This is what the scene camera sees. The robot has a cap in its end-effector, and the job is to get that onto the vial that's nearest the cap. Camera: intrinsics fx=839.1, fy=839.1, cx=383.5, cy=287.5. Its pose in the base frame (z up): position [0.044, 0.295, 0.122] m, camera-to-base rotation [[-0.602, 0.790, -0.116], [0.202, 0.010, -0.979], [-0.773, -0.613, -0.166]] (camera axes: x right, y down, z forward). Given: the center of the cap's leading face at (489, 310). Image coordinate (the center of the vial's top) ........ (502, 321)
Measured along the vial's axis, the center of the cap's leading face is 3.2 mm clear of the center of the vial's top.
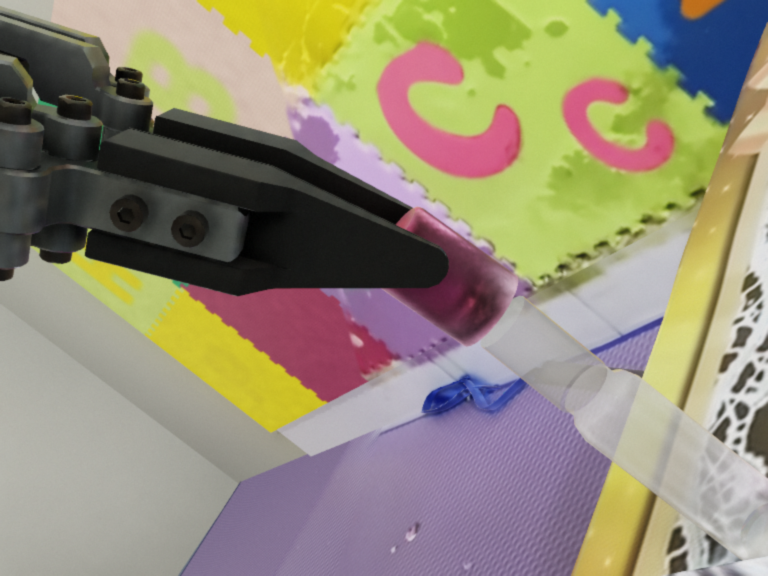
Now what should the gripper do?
Swing the cap's tail end 3° up in the image, pivoting on its leading end. Then push it straight on.
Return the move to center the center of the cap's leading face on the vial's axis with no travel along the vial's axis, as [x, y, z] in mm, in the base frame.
[0.2, 0.3, 0.0]
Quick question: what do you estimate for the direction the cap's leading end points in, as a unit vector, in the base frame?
[-0.06, -0.01, -1.00]
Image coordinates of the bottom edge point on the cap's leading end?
(464, 345)
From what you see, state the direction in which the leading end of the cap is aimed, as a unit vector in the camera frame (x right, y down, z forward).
[0.81, 0.56, 0.18]
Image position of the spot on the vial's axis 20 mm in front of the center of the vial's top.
(422, 257)
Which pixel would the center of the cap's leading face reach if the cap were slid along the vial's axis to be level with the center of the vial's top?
(502, 320)
